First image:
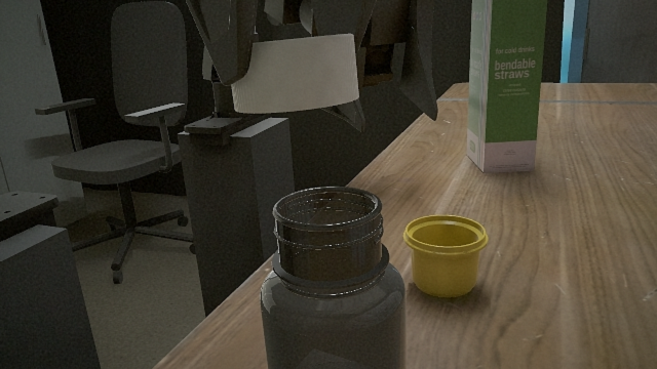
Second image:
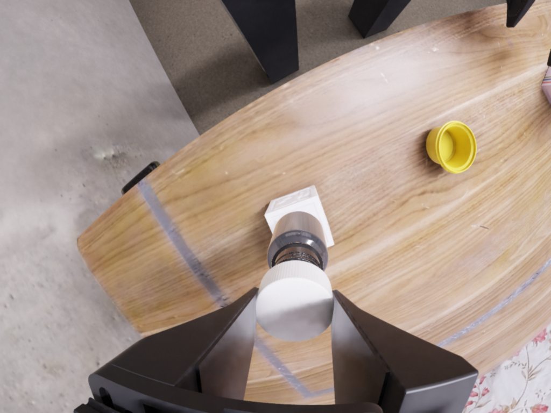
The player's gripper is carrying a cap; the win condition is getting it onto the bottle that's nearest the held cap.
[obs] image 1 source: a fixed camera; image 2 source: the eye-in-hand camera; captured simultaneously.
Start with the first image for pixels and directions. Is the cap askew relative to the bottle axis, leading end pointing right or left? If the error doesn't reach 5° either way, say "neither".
neither
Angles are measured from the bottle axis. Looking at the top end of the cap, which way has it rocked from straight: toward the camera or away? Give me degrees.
Away from the camera, 3.8°
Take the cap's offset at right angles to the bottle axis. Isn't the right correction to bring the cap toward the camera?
Yes
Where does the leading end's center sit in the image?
(297, 103)
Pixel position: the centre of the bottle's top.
(327, 203)
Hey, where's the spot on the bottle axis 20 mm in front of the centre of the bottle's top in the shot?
(323, 139)
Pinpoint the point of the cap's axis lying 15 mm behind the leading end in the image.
(291, 52)
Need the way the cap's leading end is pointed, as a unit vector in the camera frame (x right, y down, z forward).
[0.10, 0.96, 0.27]
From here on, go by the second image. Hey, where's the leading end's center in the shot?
(295, 292)
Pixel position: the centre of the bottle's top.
(296, 280)
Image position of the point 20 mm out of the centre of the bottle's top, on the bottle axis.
(295, 298)
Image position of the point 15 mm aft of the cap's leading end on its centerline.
(294, 308)
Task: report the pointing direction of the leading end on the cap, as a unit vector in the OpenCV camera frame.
[0.10, -0.20, 0.97]
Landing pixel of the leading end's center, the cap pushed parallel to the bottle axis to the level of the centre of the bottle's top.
(296, 264)
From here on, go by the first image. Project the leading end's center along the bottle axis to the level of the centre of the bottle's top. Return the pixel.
(304, 194)
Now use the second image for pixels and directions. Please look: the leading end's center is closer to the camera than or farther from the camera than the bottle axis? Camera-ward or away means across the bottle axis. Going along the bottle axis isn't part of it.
Closer
